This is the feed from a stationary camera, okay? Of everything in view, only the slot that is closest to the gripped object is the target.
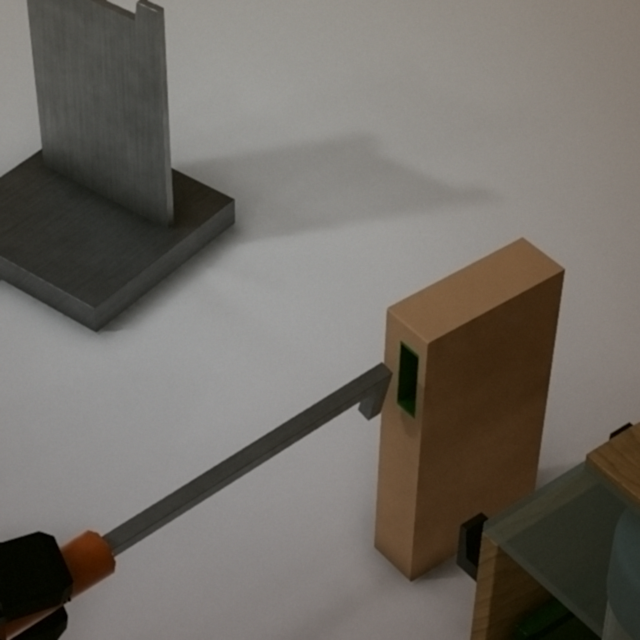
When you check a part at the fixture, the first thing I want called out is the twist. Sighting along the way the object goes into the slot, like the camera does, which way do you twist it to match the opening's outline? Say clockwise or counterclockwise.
counterclockwise
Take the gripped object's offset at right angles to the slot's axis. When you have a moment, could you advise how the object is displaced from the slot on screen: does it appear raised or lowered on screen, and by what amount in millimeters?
Raised, 1.7 mm
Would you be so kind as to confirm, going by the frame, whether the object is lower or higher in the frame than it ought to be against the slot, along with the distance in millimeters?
Higher, 1.7 mm
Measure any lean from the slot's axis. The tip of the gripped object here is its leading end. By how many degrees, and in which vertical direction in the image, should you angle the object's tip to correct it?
3° down
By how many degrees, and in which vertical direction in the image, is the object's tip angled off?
3° up
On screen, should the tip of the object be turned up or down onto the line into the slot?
down
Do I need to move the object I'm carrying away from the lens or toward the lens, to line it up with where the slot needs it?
I need to move it toward the lens.
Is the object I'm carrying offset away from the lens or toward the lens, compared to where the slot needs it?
It's offset away from the lens.
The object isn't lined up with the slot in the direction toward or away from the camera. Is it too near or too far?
Too far
